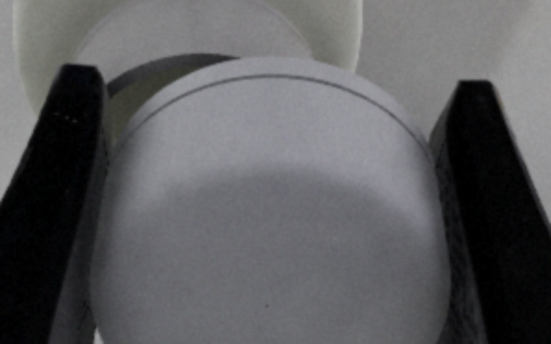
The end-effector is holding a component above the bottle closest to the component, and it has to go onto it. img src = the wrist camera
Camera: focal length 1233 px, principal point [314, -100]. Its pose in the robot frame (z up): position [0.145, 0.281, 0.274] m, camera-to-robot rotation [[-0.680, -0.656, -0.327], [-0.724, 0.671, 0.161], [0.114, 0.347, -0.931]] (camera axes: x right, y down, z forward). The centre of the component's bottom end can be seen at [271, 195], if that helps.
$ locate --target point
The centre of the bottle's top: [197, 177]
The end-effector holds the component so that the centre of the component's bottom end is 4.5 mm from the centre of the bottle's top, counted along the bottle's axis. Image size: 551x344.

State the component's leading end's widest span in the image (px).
331

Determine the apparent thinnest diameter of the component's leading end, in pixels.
262

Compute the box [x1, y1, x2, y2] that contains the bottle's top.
[56, 53, 333, 292]

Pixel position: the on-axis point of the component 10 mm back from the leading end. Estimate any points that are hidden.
[271, 255]

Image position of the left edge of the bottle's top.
[56, 193]

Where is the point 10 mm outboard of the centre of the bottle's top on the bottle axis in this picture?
[199, 227]

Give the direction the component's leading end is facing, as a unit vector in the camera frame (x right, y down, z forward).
[-0.03, -0.44, 0.90]

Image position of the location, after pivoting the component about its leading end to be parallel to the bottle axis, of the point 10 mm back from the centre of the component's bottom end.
[279, 247]

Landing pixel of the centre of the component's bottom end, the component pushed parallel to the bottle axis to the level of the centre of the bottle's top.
[268, 174]

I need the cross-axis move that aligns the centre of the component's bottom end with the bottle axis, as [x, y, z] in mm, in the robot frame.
[6.0, 6.1, 0.0]

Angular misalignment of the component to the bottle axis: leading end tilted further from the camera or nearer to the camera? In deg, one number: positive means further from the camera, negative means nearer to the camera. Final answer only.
-5

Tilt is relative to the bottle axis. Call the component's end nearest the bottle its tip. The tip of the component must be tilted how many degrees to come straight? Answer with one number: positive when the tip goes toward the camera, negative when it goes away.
-5°

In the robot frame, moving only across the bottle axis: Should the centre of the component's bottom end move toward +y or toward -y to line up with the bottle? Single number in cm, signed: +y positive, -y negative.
0.6

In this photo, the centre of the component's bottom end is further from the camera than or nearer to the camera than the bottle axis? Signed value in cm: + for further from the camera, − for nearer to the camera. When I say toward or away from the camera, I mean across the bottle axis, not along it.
0.1

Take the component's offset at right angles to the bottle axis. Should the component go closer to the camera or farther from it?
Closer

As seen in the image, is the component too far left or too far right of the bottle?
Too far right

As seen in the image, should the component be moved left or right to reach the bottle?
Left

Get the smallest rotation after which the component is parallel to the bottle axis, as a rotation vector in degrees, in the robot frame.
[8, 1, 0]

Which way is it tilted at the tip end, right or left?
right

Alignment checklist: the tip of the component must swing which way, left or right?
left
